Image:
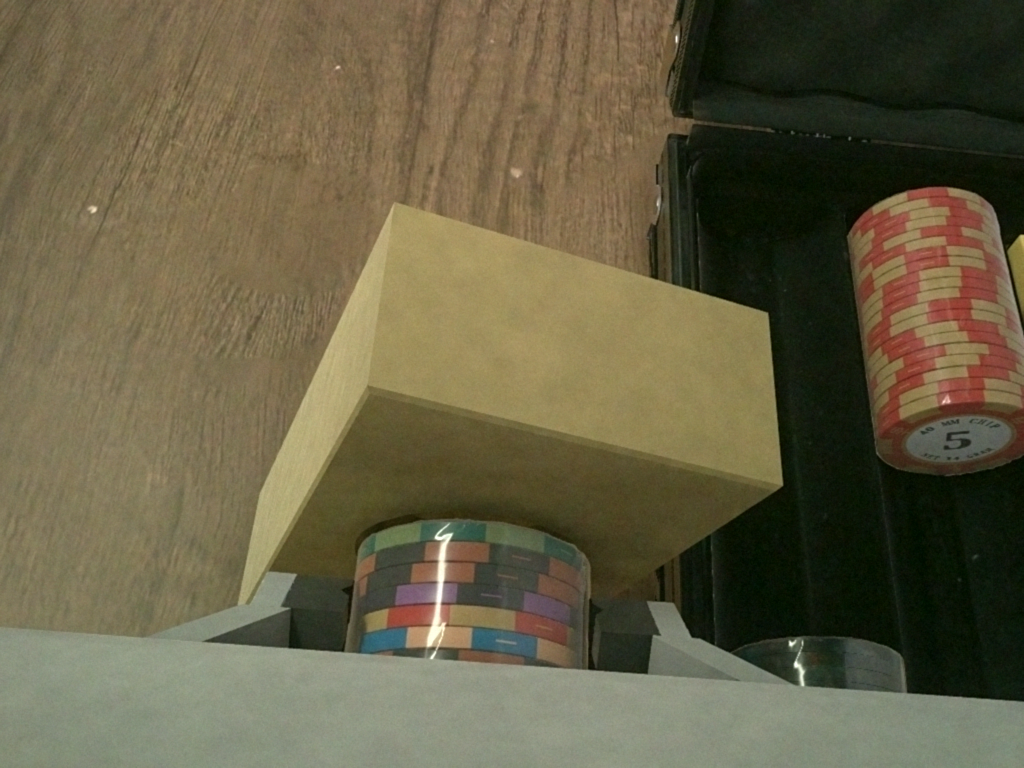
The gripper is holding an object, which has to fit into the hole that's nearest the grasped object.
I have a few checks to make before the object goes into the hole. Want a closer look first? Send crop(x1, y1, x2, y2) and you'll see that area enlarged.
crop(240, 260, 690, 710)
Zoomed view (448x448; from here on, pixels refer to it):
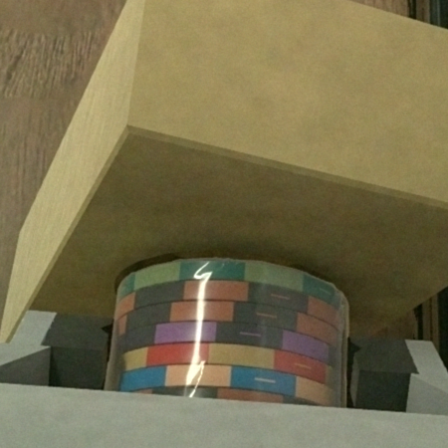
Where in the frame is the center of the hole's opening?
[230, 298]
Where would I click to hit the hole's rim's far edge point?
[227, 337]
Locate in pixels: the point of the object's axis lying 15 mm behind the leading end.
[227, 381]
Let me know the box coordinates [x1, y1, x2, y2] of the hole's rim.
[115, 250, 345, 337]
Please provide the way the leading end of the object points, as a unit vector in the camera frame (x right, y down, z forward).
[0.06, -0.88, 0.48]
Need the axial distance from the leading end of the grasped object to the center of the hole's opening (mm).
1.6 mm
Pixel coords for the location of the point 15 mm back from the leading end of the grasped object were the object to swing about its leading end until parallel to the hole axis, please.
[227, 380]
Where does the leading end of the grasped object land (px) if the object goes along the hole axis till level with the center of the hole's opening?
[234, 288]
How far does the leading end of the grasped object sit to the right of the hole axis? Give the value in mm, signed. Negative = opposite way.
0.6
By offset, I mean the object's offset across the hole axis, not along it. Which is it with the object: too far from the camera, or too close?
Too close to the camera, 4.8 mm.
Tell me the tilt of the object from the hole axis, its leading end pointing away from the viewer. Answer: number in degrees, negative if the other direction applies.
-2
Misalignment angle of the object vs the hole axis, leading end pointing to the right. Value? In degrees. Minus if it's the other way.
0
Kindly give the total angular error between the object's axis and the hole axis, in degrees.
2°
